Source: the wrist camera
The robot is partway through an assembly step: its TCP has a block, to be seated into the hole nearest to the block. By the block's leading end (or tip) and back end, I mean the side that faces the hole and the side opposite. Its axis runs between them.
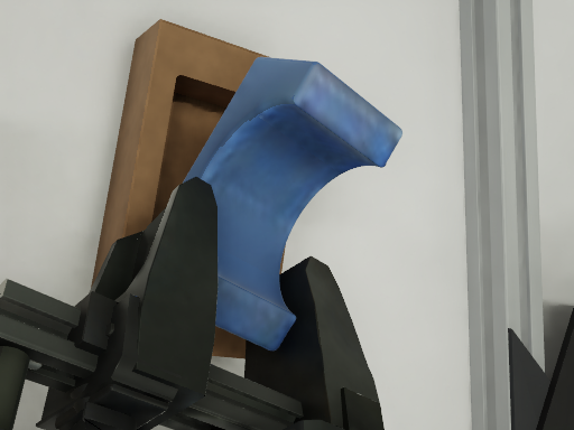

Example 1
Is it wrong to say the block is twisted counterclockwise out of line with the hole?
Yes

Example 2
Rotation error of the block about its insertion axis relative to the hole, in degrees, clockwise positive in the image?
+16.2

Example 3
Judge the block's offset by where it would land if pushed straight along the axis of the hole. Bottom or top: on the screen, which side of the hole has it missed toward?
top

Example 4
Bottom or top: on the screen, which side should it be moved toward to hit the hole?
bottom

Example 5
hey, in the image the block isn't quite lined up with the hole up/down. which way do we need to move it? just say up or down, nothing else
down

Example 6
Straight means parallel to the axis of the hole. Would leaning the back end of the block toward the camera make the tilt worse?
Yes

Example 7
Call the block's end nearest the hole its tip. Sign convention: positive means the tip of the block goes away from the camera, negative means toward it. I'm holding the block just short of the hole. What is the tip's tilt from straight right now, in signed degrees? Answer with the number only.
4.1

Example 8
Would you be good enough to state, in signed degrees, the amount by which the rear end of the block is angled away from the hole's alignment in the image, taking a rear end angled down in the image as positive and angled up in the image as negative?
+15.8°

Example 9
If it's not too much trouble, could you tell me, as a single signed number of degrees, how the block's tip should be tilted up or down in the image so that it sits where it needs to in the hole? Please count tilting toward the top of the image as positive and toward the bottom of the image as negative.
-15.8°
